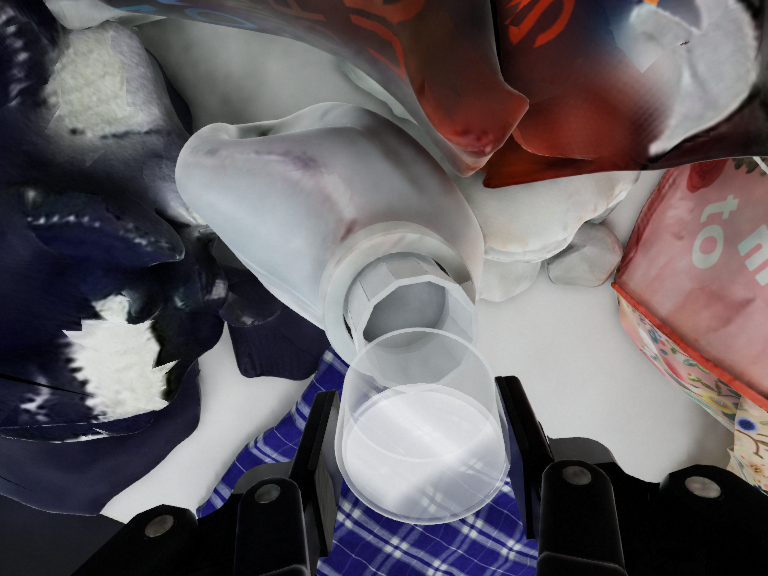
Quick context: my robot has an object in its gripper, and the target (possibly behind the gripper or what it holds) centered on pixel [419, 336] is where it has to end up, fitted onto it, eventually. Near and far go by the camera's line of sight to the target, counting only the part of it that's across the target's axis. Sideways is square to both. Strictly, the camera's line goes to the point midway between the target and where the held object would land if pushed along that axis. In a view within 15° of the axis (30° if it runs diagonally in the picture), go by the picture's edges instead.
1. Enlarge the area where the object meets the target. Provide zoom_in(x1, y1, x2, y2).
zoom_in(270, 230, 580, 540)
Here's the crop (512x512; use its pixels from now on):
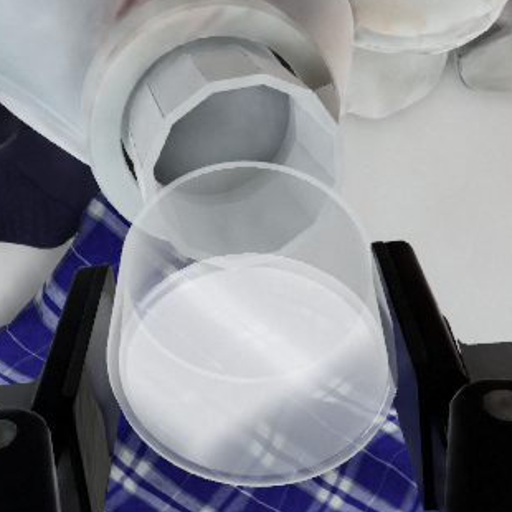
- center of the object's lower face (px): (247, 277)
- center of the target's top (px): (246, 175)
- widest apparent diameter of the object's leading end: 255 px
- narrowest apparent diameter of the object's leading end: 221 px
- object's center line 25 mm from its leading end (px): (250, 371)
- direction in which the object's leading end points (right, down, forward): [0.05, -0.33, 0.94]
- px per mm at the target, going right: 5.3
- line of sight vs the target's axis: 28 deg
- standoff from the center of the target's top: 12 mm
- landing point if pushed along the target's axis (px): (231, 246)
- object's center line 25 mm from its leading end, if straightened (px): (290, 364)

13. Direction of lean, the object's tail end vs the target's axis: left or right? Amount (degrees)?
left, 13 deg

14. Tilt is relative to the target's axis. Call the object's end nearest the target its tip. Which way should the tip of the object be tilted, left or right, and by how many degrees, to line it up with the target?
Left, 13 degrees

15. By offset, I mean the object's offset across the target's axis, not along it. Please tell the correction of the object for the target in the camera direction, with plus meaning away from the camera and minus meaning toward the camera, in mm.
-12 mm

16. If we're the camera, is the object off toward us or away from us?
away from us
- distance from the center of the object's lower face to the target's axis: 15 mm
